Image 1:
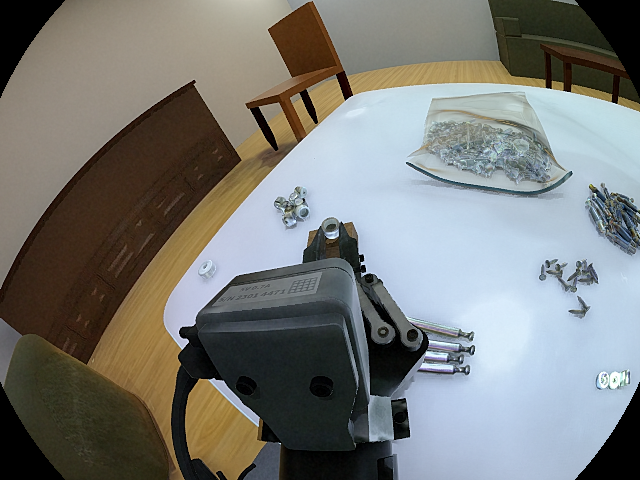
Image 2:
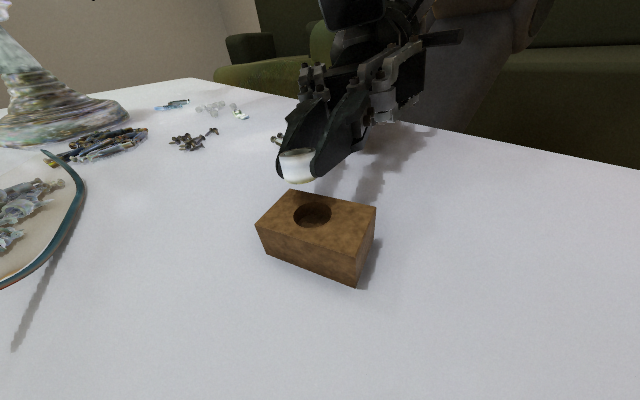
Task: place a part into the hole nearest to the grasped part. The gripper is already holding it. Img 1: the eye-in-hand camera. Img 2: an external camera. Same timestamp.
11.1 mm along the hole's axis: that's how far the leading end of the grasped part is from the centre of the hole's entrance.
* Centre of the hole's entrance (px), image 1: (330, 236)
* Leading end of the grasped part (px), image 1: (333, 232)
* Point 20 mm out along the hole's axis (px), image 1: (322, 221)
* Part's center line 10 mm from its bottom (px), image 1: (330, 225)
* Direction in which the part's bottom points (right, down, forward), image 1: [0.25, 0.52, 0.82]
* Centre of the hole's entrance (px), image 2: (312, 214)
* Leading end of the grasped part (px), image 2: (302, 179)
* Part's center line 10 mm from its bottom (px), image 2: (298, 155)
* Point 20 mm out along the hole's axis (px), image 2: (305, 171)
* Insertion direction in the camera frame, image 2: [0.10, 0.78, 0.61]
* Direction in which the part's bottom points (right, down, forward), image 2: [0.14, 0.90, 0.42]
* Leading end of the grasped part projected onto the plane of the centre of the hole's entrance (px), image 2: (306, 200)
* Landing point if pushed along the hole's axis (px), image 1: (337, 241)
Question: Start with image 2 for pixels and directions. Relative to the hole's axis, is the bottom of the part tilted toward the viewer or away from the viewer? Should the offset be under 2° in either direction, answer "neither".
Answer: Toward
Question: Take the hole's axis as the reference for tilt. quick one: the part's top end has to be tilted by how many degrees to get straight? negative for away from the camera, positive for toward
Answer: +13.2°
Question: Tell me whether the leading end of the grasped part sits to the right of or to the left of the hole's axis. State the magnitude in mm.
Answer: 2 mm left
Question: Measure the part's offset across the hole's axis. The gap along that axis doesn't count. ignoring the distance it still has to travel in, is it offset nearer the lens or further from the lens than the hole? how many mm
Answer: further from the lens, 10 mm
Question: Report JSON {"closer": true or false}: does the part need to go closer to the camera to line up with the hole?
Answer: {"closer": true}
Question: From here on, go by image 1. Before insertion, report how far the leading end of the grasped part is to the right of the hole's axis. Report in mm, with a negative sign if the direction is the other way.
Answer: +4
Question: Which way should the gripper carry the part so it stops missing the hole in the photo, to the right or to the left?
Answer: It should carry it to the left.
